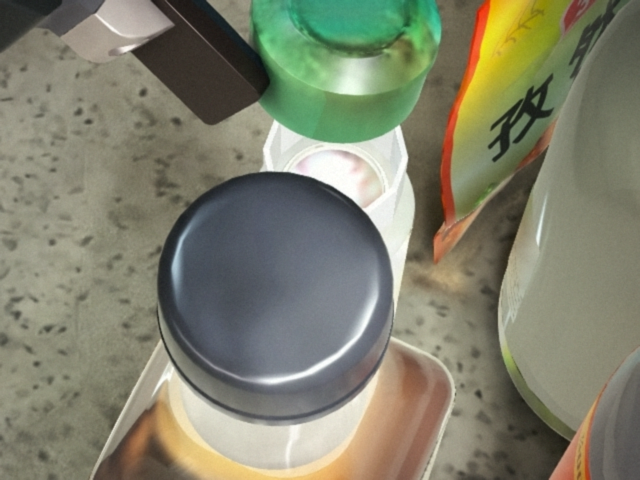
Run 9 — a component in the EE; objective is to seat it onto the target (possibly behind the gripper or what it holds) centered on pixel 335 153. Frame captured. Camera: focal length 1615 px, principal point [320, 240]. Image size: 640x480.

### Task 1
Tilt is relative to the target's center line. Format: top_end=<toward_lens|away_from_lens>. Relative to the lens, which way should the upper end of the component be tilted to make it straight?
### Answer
top_end=toward_lens
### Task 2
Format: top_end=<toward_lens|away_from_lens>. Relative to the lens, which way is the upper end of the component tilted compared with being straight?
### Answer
top_end=away_from_lens
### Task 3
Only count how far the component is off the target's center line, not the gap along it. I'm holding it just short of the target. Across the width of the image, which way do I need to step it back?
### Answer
To the right.
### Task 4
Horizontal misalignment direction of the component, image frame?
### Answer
left
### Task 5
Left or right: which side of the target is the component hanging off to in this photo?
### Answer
left
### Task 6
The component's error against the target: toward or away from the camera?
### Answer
Away
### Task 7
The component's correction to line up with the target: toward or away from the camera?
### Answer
Toward
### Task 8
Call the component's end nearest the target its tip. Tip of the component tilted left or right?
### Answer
Left
